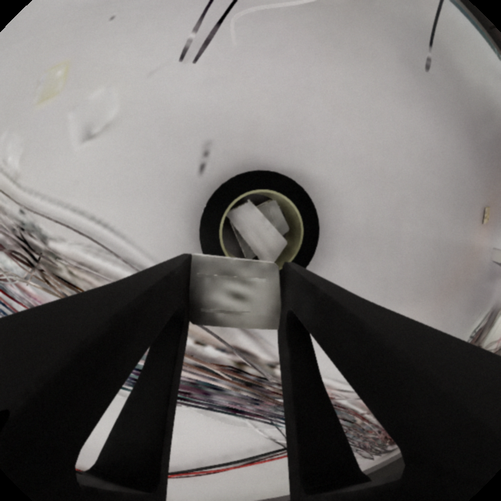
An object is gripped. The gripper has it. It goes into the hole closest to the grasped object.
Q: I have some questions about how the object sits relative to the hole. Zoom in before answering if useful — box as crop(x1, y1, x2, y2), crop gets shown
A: crop(110, 150, 380, 420)
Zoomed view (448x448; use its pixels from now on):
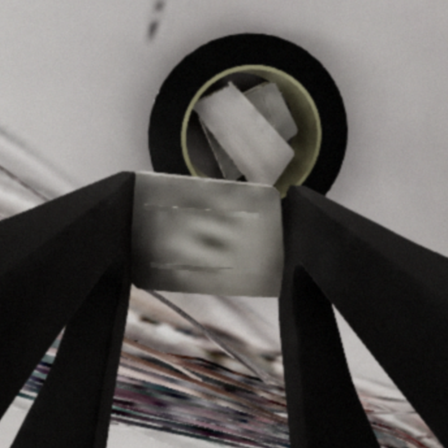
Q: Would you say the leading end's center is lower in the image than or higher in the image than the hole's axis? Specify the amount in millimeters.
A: lower, 13.2 mm
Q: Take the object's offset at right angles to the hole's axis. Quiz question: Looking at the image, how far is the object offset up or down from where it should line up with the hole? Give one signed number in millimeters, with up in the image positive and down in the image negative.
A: -13.2 mm
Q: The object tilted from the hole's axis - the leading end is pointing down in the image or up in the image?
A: down
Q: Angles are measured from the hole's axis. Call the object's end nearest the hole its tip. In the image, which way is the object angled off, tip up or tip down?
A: Tip down
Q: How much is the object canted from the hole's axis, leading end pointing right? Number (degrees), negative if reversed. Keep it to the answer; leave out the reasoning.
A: 5.1
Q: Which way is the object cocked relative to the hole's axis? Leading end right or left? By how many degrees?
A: right, 5.1°
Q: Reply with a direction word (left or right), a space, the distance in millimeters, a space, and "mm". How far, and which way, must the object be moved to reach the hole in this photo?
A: right 16.6 mm
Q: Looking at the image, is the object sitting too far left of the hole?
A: Yes
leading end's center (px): (208, 229)
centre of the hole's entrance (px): (254, 137)
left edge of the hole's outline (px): (185, 139)
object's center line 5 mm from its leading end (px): (209, 235)
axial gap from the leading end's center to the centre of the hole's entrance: 32.1 mm
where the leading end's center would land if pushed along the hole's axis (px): (194, 187)
